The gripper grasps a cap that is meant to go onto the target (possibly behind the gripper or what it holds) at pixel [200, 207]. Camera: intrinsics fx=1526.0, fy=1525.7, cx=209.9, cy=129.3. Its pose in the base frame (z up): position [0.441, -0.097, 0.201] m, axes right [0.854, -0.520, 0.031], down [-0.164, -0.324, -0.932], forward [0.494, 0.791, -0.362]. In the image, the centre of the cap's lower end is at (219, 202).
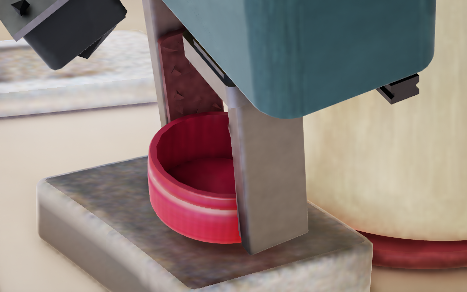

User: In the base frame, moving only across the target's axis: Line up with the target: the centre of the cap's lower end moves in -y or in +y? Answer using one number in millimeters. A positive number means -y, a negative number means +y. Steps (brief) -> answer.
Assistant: Move right ≈ -5.1 mm, along [0.85, -0.53, 0.00]
Move away from the camera ≈ 11.9 mm, along [0.53, 0.85, 0.00]
y: -5.1 × -0.53 + 11.9 × 0.85 = 12.8 mm
=> -12.8
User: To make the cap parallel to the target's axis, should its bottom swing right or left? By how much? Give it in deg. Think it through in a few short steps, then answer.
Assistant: Bottom at (219, 202)
10 mm back along its center line: (221, 174)
If it were straight, that would be at (220, 169)
The difference has a component of 1.4 px right
At about 3.6 px/mm, that's 1.4 / 3.6 = 0.4 mm
Its back end leans asin(0.4 / 10) = 2° that way, so its bottom points left
=> Right, 2 degrees
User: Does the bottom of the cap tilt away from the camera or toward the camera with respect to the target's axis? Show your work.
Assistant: If it were straight, the cap would be seen about 66° from end-on
It's seen about 52° from end-on
Its back end leans 66 - 52 = 14° toward the camera, so its bottom points away from the camera
=> Away
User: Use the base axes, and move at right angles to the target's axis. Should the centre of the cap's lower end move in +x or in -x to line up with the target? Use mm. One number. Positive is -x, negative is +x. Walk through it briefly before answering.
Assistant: Move right ≈ -5.1 mm, along [0.85, -0.53, 0.00]
Move away from the camera ≈ 11.9 mm, along [0.53, 0.85, 0.00]
x: -5.1 × 0.85 + 11.9 × 0.53 = 2.0 mm
=> -2.0
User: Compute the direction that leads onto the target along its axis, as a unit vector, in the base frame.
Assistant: [0.00, 0.00, -1.00]
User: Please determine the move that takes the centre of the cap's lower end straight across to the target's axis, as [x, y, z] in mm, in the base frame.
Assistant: [1.9, 12.8, 0.0]
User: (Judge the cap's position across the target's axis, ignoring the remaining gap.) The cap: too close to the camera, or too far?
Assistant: Too close
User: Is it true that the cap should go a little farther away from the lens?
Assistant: Yes
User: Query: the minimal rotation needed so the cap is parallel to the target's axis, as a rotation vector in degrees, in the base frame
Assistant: [-13, 5, 0]
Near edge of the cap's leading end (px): (217, 246)
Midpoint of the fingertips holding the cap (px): (232, 183)
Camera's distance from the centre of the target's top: 44.3 cm
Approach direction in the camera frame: [-0.03, 0.93, 0.36]
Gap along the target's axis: 7.0 mm
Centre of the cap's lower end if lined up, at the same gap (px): (201, 185)
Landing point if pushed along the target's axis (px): (218, 225)
